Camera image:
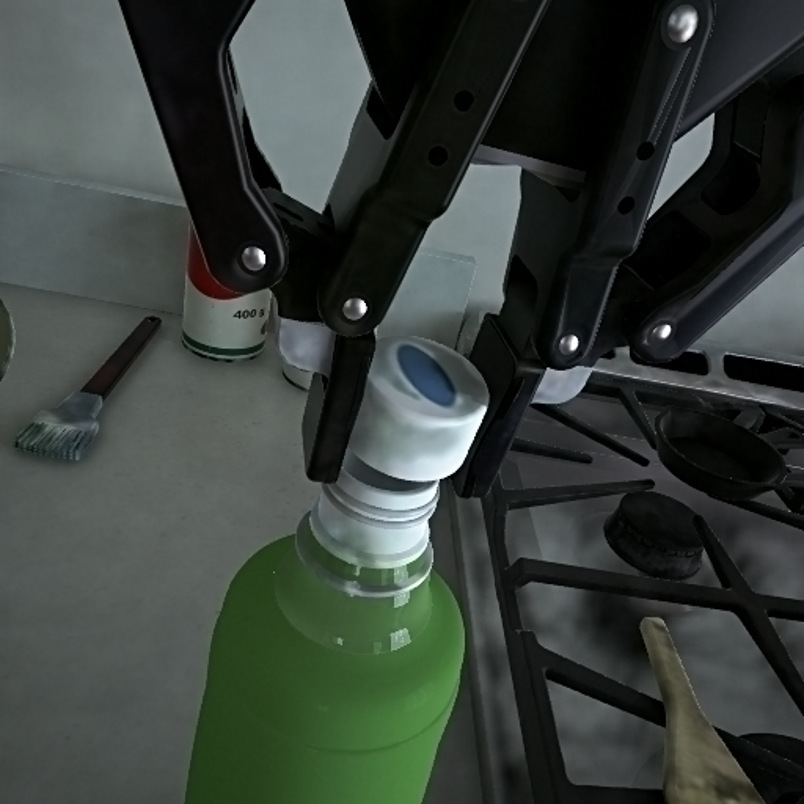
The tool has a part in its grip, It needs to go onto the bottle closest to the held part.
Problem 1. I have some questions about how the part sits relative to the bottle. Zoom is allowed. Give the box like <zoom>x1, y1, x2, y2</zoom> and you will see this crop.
<zoom>260, 310, 480, 530</zoom>
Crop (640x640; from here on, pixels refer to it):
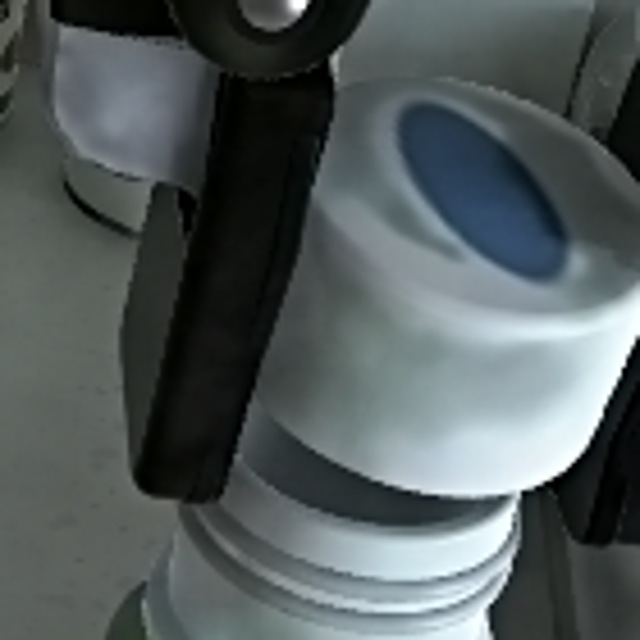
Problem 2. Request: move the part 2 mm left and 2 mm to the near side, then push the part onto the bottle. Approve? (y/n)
No. Tilt the part's tail end 6° left and 8° to the far side, pivoting on its lower end. Then make that move, and slide it straight on.
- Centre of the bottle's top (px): x=365, y=435
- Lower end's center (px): x=413, y=356
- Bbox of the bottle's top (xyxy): [199, 344, 523, 537]
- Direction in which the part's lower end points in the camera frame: [-0.28, 0.75, 0.60]
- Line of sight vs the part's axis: 51°
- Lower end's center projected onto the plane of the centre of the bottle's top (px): x=396, y=427
